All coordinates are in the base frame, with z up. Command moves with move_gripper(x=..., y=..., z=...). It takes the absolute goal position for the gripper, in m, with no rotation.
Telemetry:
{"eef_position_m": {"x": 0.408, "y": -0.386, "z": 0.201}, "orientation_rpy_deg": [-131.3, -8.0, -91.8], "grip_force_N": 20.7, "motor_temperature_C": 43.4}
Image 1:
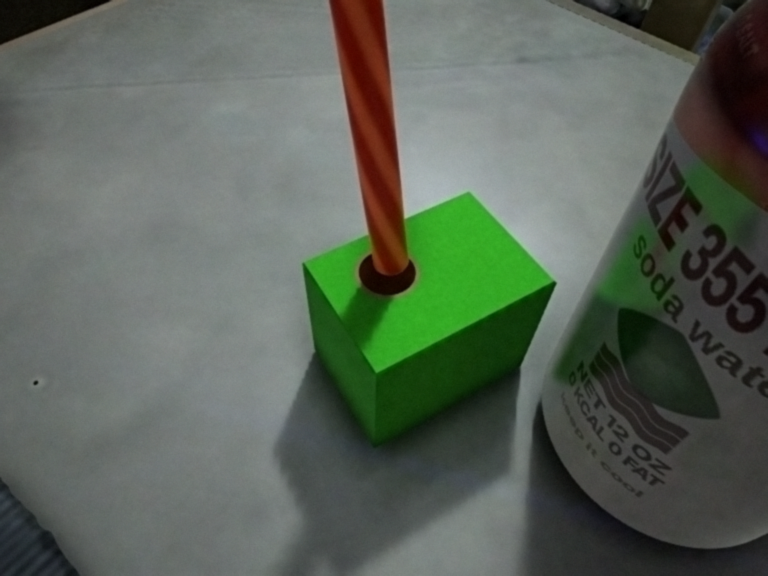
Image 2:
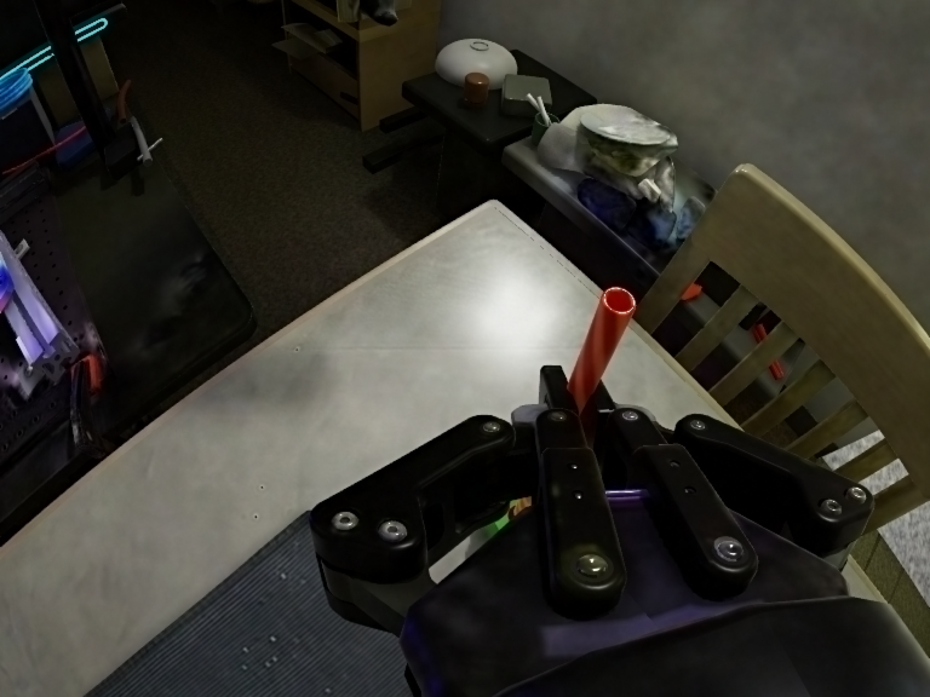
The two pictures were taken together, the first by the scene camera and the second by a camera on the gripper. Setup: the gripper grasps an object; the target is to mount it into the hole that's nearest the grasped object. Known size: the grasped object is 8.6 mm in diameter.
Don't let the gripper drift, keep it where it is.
move_gripper(x=0.408, y=-0.386, z=0.201)

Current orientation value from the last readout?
[-131.3, -8.0, -91.8]
